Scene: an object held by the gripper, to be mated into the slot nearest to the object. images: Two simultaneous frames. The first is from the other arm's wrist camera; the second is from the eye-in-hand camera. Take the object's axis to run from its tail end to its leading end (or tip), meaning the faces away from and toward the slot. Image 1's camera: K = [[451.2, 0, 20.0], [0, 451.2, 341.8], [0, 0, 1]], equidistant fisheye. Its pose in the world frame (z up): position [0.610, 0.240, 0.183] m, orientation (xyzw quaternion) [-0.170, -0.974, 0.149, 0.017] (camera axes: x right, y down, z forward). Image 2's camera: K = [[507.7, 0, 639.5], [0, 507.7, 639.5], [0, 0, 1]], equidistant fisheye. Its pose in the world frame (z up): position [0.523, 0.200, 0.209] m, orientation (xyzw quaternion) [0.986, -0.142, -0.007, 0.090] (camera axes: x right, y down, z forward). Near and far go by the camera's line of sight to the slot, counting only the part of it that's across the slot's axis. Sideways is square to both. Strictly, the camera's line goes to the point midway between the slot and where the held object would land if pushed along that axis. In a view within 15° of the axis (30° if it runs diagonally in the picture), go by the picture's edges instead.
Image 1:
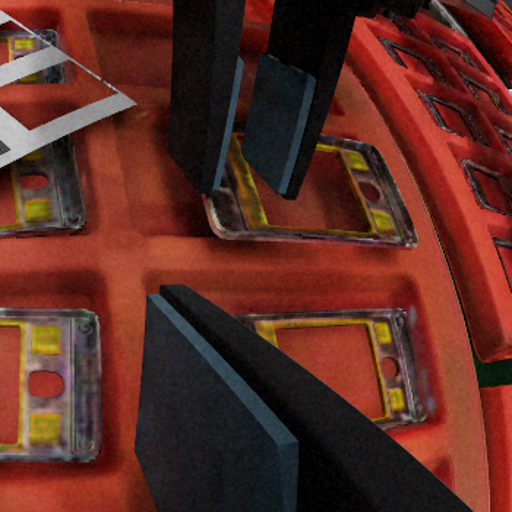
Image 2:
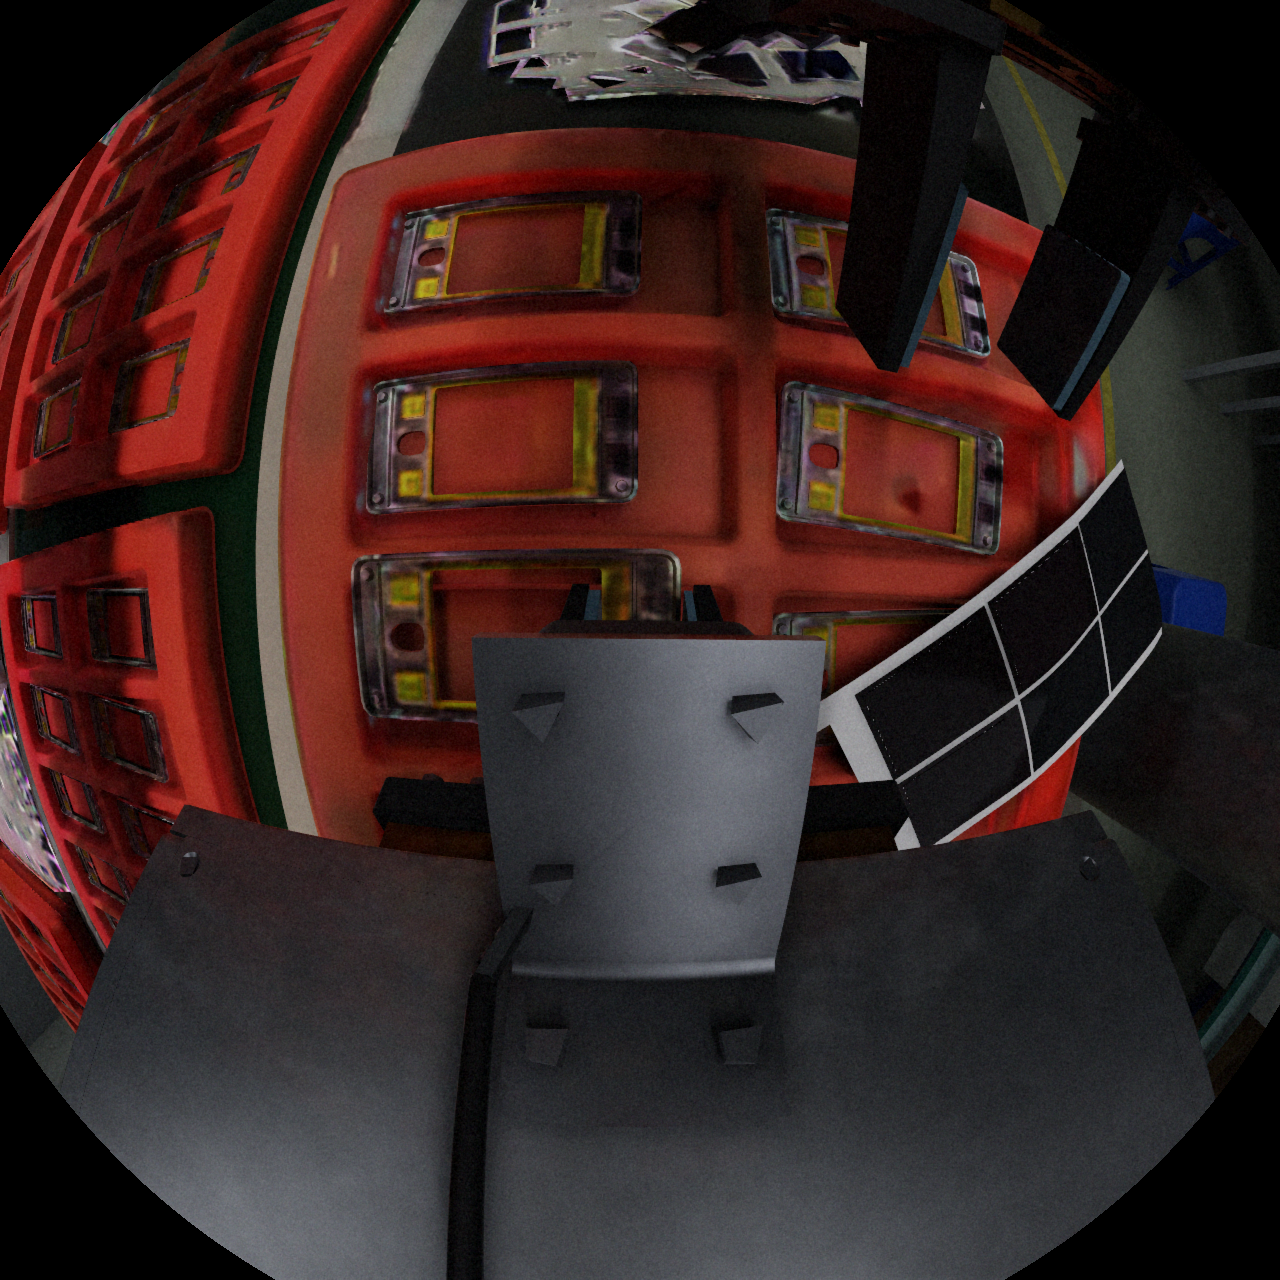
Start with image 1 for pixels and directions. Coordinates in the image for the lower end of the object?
(310, 186)
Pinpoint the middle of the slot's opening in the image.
(273, 171)
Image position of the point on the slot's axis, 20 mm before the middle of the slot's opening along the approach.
(294, 139)
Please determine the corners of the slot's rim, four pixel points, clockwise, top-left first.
(109, 102), (353, 131), (405, 248), (138, 239)
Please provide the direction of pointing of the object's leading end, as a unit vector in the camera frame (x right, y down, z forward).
[0.01, 0.29, 0.96]
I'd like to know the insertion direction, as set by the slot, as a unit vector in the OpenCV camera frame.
[0.02, 0.30, 0.96]
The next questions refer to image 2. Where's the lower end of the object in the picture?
(507, 636)
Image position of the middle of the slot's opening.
(529, 684)
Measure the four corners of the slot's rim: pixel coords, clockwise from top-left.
(347, 584), (735, 582), (724, 779), (367, 766)
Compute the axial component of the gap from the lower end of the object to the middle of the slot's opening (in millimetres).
14.8 mm
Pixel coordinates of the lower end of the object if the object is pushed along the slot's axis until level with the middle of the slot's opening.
(519, 628)
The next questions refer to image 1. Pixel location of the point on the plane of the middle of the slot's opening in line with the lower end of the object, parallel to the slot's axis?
(291, 208)
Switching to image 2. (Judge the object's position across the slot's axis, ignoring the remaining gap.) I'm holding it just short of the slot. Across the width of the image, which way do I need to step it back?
To the right.
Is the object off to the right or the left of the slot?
It's off to the left.
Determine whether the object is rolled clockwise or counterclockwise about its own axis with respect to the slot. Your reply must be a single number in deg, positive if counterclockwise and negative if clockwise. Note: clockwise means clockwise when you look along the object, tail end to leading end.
+0.1
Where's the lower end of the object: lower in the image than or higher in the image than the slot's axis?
higher
